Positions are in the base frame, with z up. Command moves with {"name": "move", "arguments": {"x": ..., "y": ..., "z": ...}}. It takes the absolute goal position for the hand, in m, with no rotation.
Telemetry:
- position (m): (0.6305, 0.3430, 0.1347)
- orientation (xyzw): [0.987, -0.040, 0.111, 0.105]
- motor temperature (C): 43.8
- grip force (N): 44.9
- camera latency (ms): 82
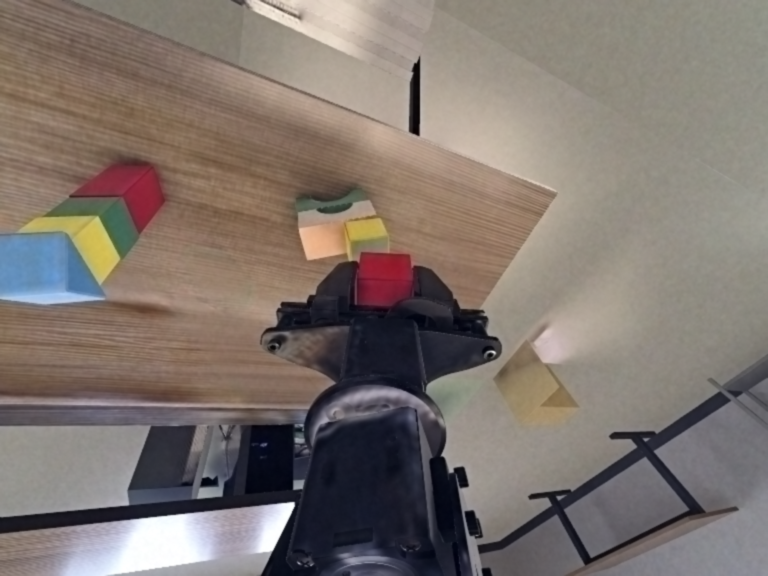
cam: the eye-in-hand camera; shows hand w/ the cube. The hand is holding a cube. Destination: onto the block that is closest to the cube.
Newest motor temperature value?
43.8 C
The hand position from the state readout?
(0.6305, 0.3430, 0.1347)
